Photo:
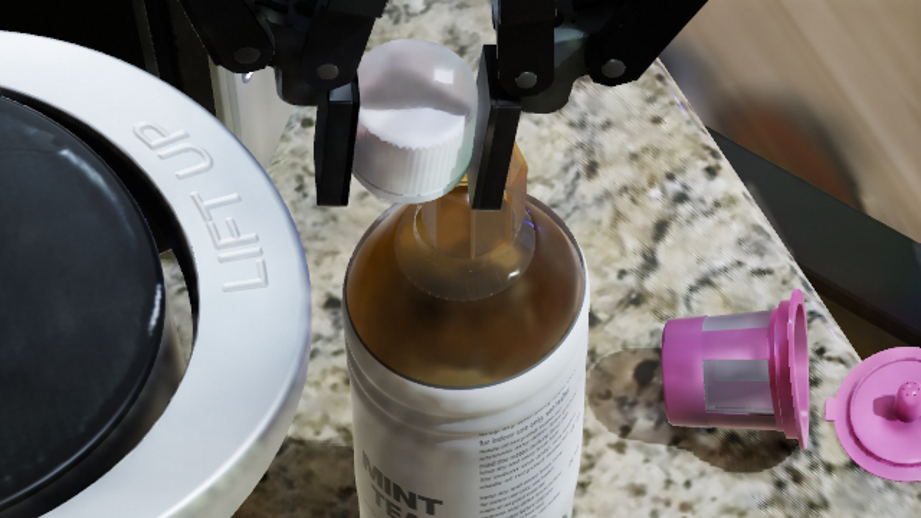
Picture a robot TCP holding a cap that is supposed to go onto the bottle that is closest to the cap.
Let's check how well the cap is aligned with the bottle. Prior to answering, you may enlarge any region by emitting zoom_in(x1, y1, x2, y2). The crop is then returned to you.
zoom_in(260, 0, 610, 350)
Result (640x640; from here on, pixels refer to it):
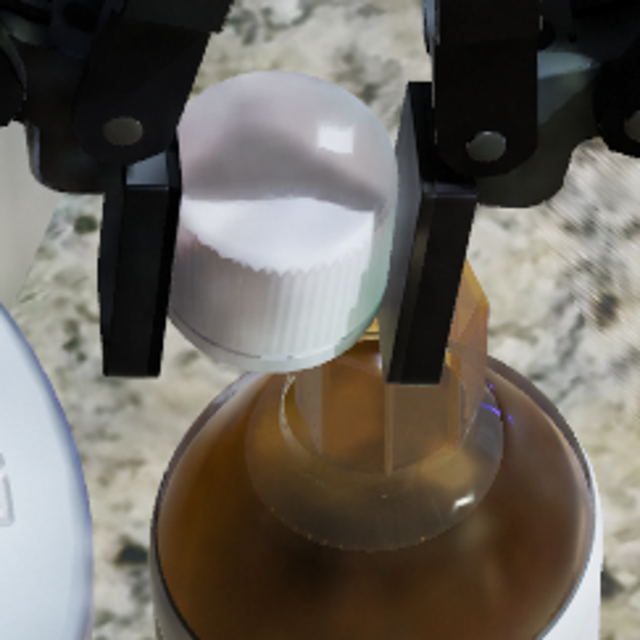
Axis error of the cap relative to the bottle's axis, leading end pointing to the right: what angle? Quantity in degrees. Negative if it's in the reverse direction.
-4
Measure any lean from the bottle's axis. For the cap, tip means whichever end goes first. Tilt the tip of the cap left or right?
Right
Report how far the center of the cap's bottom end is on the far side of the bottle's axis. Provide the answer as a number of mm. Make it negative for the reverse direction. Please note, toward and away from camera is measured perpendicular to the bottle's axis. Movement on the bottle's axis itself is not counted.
-2.6
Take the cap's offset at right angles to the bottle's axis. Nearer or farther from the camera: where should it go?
farther
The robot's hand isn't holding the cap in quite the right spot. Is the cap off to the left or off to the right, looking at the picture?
It's off to the left.
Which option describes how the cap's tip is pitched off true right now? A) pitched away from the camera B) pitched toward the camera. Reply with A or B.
A
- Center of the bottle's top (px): [391, 300]
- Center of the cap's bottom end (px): [270, 271]
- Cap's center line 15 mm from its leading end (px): [275, 208]
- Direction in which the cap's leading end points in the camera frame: [-0.06, 0.49, 0.87]
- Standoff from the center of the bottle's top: 10.0 mm
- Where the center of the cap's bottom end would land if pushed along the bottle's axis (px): [271, 318]
